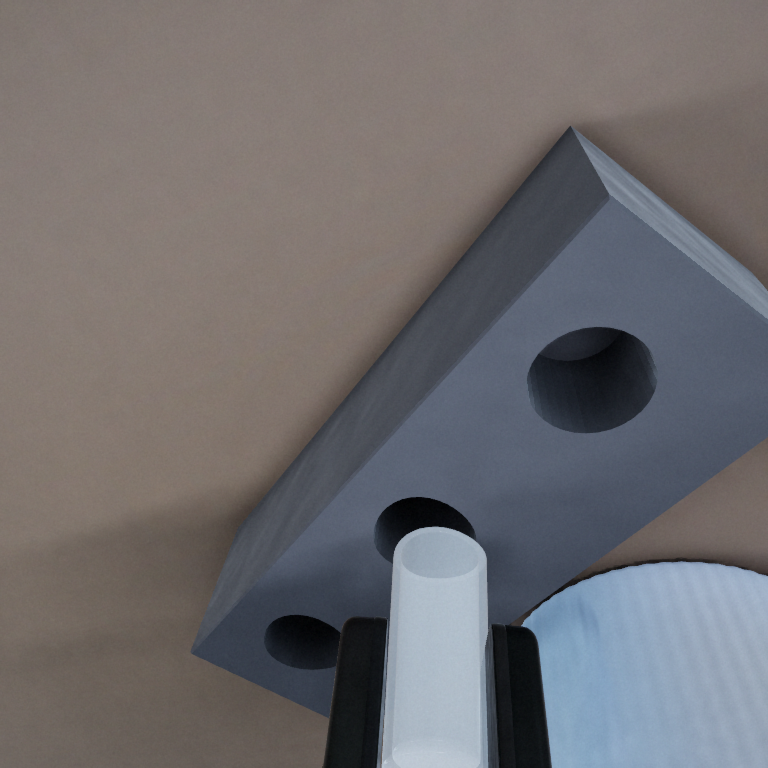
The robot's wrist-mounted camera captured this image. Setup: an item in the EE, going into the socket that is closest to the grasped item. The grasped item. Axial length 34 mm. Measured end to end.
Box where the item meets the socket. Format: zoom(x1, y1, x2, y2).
zoom(170, 348, 590, 768)
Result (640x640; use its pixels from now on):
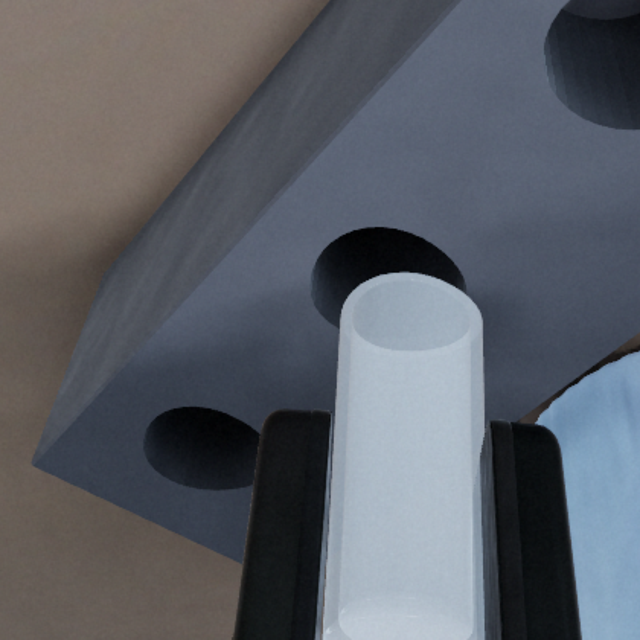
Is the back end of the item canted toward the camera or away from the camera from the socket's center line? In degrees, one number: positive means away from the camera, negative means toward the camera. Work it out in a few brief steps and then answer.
If it were straight, the item would be seen about 48° from end-on
It's seen about 55° from end-on
Its back end leans 55 - 48 = 7° away from the camera, so its leading end points toward the camera
=> 7
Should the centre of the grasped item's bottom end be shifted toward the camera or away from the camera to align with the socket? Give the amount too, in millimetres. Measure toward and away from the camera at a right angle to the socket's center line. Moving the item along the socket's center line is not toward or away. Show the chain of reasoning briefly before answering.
Leading end at [409, 317], socket at [386, 287]
Gap along the axis ≈ 2.0 mm
Pushed straight in, it lands at [410, 303]
Its miss has a component of 14.7 px away from the camera
Scale that way ≈ 6.24 px/mm
Offset = 14.7 / 6.24 = 2.4 mm
=> Toward, 2.4 mm
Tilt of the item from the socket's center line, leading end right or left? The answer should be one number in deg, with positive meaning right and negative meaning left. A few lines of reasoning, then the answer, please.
Leading end at [409, 317]
30 mm back along its center line: [404, 599]
If it were straight, that would be at [398, 579]
The difference has a component of 7.5 px right
At about 11.38 px/mm, that's 7.5 / 11.38 = 0.7 mm
Its back end leans asin(0.7 / 30) = 1° that way, so its leading end points left
=> -1
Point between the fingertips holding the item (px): [405, 473]
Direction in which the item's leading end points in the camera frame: [0.08, -0.64, 0.76]
